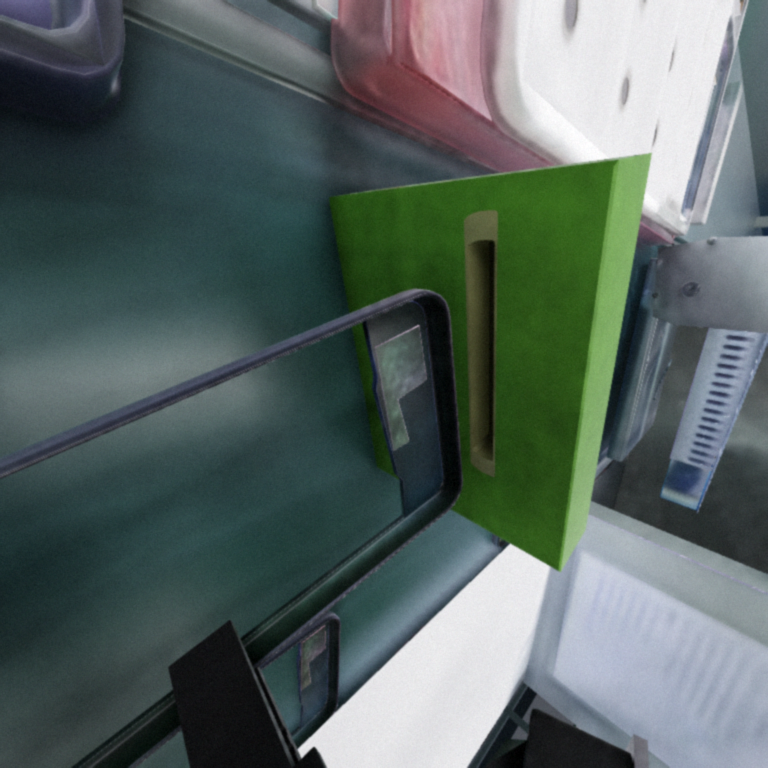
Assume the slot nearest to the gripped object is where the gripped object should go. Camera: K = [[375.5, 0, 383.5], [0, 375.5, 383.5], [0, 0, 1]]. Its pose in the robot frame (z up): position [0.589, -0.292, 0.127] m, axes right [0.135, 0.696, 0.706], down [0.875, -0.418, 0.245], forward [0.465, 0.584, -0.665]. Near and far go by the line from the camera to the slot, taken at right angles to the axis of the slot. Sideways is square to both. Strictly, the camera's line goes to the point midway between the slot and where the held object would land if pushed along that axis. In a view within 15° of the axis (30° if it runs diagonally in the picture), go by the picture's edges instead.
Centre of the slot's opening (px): (481, 364)
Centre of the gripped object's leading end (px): (449, 403)
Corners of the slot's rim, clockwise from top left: (466, 240), (494, 240), (492, 461), (472, 452)
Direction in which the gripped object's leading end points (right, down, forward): [0.78, -0.43, 0.45]
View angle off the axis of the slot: 41°
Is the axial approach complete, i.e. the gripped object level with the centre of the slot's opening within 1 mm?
No
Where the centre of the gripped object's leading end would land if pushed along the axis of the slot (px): (484, 377)
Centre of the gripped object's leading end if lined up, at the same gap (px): (445, 390)
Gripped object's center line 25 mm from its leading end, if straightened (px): (393, 446)
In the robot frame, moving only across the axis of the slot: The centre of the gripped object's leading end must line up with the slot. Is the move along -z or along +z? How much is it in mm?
1.0 mm -z
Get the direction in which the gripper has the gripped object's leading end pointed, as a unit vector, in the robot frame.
[-0.06, 0.99, 0.15]
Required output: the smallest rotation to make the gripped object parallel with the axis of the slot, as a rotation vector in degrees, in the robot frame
[-9, 0, -3]
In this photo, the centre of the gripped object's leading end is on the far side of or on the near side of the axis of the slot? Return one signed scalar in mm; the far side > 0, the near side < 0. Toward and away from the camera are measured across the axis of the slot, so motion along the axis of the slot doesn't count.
+2.4
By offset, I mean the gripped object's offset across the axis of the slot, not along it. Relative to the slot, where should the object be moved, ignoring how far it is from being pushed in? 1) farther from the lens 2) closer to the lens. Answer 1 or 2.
2
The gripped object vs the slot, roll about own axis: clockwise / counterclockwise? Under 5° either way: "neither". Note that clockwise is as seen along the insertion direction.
neither
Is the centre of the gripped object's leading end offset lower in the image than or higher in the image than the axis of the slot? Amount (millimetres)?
4.0 mm lower
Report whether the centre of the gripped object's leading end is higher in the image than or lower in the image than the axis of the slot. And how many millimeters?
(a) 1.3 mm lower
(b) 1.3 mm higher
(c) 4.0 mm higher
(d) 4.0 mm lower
d
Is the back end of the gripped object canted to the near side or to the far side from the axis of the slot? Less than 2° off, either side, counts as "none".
Far side
